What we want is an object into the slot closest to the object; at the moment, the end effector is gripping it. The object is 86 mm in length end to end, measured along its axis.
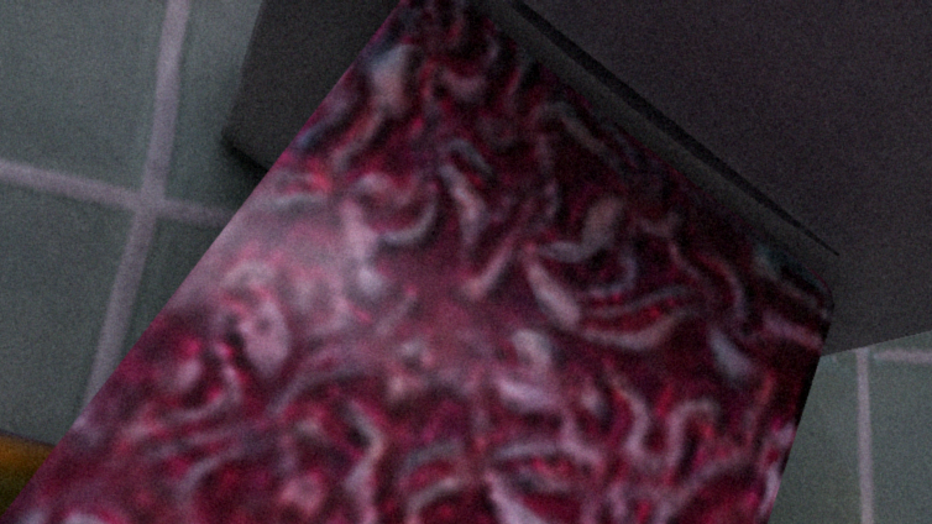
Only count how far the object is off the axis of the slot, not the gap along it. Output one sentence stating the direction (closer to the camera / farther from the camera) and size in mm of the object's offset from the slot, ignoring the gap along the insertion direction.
The object is 2 mm farther from the camera.

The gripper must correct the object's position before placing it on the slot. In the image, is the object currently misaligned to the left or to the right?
To the right

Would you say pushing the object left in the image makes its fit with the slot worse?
No
